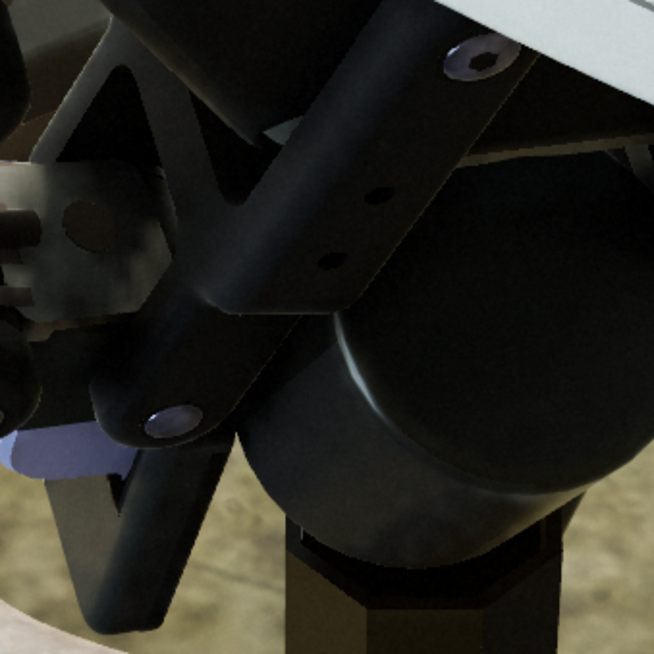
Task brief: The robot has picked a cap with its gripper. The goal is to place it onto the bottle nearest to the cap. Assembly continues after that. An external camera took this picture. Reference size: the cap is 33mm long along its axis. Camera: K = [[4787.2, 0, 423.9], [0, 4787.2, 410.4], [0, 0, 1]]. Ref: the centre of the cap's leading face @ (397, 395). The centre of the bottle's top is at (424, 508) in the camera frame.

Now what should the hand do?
Tilt the cap's upper end 17 degrees left and 31 degrees away from the camera, pivoting on its bottom. Move the cap 0.25 cm right and 0.29 cm towards the camera. Then push it straight on.
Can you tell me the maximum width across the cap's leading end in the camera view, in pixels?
360 px
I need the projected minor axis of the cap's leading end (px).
332 px
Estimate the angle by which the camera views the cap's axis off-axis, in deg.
22 degrees
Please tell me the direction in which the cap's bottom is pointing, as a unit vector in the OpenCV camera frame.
[-0.30, 0.23, 0.93]
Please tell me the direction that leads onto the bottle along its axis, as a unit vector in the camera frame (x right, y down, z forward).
[-0.02, 0.72, 0.70]
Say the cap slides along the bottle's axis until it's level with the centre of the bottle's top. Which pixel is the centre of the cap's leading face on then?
(395, 484)
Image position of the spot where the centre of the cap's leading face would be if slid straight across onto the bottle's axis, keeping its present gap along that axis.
(426, 419)
